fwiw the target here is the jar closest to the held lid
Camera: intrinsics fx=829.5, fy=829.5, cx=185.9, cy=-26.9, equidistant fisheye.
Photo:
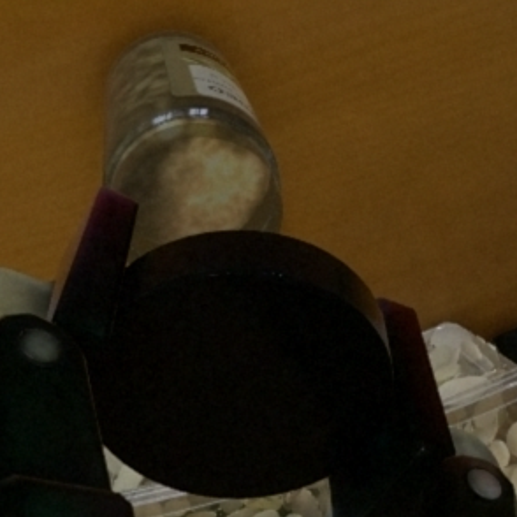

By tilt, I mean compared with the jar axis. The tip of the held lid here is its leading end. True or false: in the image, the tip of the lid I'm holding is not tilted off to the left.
True
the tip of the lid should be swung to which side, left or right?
left
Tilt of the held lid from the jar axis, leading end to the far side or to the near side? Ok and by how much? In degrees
Near side, 1°
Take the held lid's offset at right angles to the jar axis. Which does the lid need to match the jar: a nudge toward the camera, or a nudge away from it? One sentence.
It needs a nudge away from the camera.
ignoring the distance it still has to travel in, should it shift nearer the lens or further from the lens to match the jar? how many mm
further from the lens, 4 mm
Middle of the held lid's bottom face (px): [237, 353]
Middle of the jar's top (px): [197, 217]
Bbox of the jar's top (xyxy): [111, 138, 283, 290]
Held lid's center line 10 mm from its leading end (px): [236, 397]
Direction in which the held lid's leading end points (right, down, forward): [0.07, -0.22, 0.97]
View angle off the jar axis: 27°
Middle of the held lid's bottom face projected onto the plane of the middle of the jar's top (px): [198, 198]
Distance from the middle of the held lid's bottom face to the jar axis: 4 mm
